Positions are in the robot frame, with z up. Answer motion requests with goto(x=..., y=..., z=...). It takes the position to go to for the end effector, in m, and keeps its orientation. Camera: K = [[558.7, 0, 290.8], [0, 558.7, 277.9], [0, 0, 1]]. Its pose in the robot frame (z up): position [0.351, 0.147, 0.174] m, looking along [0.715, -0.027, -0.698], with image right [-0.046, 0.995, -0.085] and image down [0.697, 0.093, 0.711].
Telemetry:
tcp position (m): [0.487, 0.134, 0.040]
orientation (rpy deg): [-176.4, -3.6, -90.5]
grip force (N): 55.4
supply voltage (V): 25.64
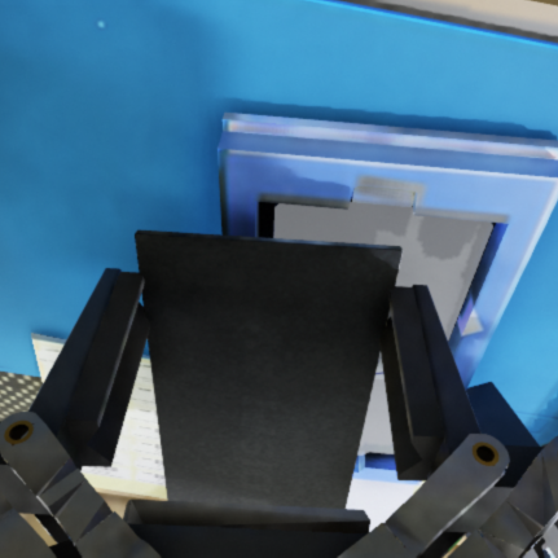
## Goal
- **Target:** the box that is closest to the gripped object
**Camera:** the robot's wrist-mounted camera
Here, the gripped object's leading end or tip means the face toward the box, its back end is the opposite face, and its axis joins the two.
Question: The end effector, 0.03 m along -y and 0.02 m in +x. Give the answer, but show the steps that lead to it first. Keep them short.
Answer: Now at [0.487, 0.134, 0.040]
Move by [0.020, -0.030, 0.000]
x: 0.487 + 0.020 = 0.507
y: 0.134 - 0.030 = 0.104
z: 0.040 + 0.000 = 0.040
So: goto(x=0.507, y=0.104, z=0.040)
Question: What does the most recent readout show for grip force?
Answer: 55.4 N
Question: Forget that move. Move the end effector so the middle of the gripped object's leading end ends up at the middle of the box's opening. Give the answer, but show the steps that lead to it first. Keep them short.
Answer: Now at [0.487, 0.134, 0.040]
Move by [0.000, 0.034, -0.031]
x: 0.487 + 0.000 = 0.487
y: 0.134 + 0.034 = 0.168
z: 0.040 - 0.031 = 0.009
So: goto(x=0.487, y=0.168, z=0.009)
